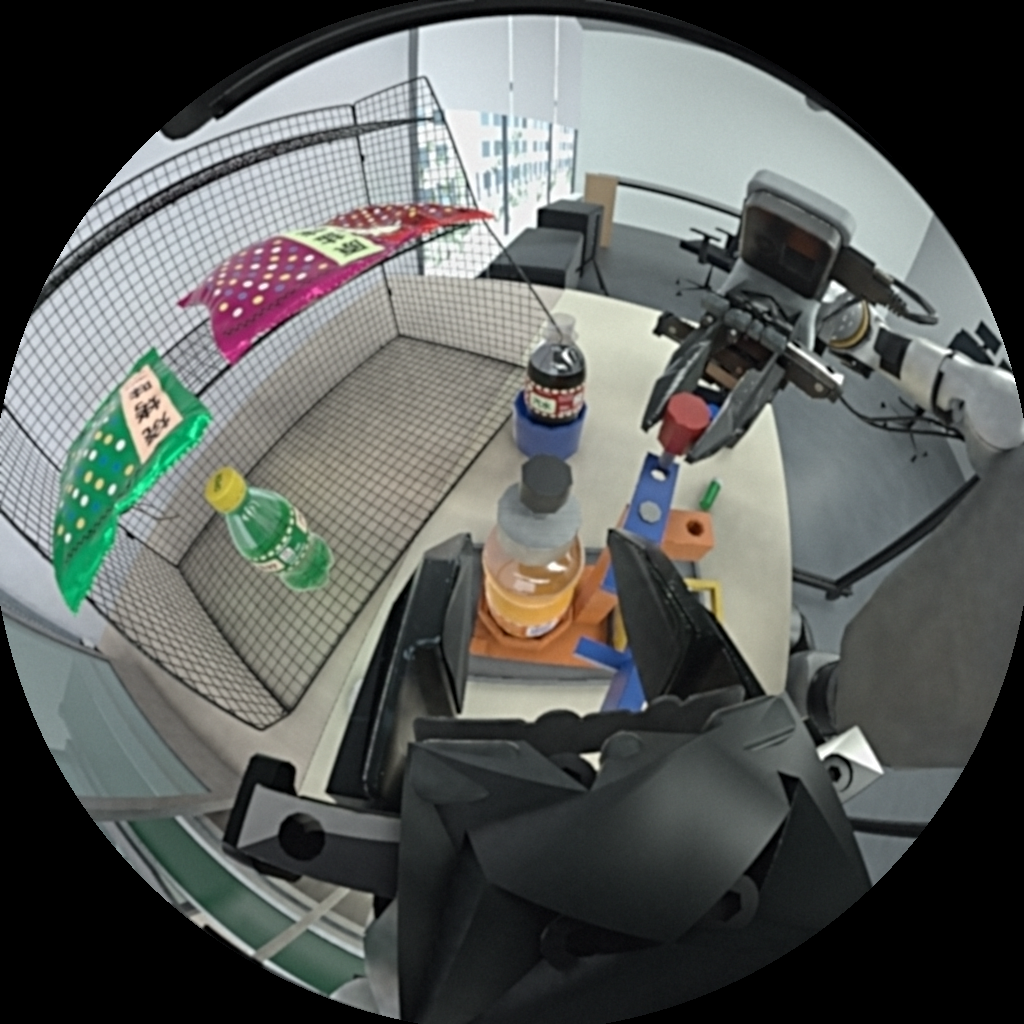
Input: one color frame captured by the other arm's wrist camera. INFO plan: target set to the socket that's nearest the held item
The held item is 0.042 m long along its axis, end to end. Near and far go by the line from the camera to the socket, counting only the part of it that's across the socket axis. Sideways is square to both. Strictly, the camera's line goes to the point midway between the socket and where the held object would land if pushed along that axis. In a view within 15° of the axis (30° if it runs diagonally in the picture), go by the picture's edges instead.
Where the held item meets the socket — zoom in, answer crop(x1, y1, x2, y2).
crop(620, 400, 720, 500)
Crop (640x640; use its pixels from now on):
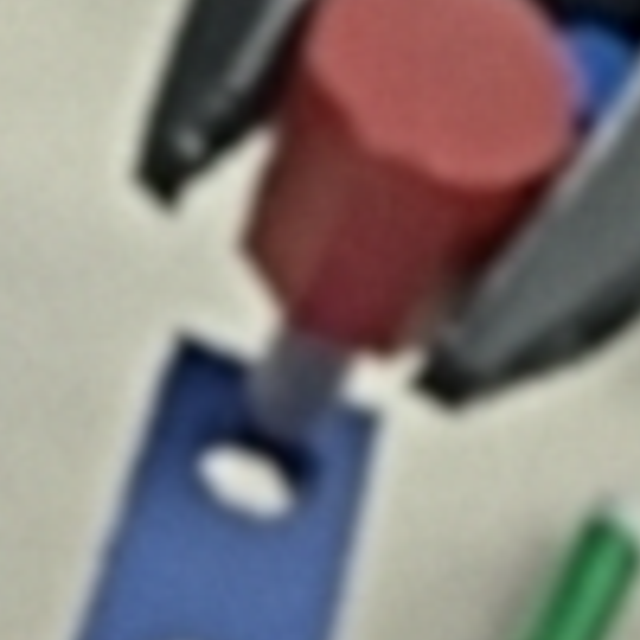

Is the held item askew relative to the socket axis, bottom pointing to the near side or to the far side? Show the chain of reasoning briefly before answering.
Bottom at (281, 416)
30 mm back along its center line: (394, 179)
If it were straight, that would be at (421, 137)
The difference has a component of 45.7 px to the near side
At about 9.43 px/mm, that's 45.7 / 9.43 = 4.8 mm
Its rear end leans asin(4.8 / 30) = 9° that way, so its bottom points to the far side
Answer: far side

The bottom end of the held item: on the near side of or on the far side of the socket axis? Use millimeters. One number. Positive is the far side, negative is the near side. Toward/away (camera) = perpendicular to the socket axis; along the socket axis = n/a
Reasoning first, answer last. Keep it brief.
Bottom at (281, 416), socket at (260, 457)
Gap along the axis ≈ 2.7 mm
Pushed straight in, it lands at (270, 438)
Its miss has a component of 21.0 px to the far side
Scale that way ≈ 9.54 px/mm
Offset = 21.0 / 9.54 = 2.2 mm
Answer: 2.2

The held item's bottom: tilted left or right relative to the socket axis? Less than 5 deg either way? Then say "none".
none

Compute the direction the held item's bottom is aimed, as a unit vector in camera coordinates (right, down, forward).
[0.11, 0.39, 0.91]

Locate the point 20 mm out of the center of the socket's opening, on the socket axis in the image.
(349, 283)

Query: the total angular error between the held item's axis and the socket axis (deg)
9 deg
